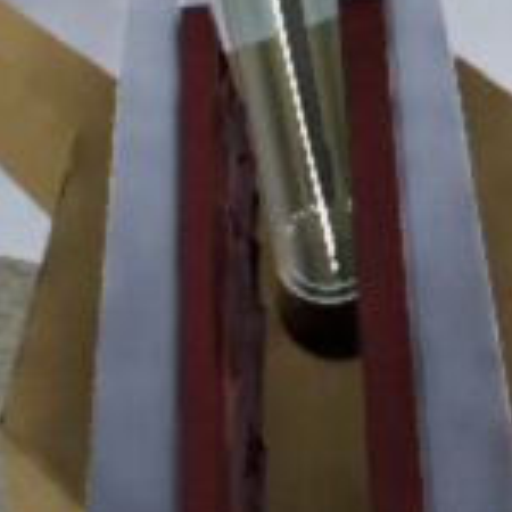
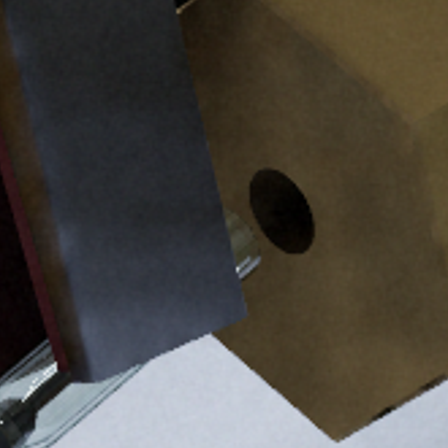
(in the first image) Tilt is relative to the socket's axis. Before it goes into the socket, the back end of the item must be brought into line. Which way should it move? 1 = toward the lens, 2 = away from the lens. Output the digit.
1
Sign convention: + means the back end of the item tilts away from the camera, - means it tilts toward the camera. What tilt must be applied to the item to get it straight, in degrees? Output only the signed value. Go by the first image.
-7
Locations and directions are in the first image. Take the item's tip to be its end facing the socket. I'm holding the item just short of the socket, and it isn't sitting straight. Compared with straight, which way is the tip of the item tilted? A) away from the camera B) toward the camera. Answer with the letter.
B
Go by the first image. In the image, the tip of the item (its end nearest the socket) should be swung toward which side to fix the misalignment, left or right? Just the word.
left
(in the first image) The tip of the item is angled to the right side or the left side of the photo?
It is angled to the right side.
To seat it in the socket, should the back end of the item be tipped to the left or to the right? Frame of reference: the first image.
right
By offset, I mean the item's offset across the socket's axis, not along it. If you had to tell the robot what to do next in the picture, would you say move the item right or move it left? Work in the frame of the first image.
I'd say move it right.
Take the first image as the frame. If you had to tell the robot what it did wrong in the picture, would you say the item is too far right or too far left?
I'd say it's too far left.
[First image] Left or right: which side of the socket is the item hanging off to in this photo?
left
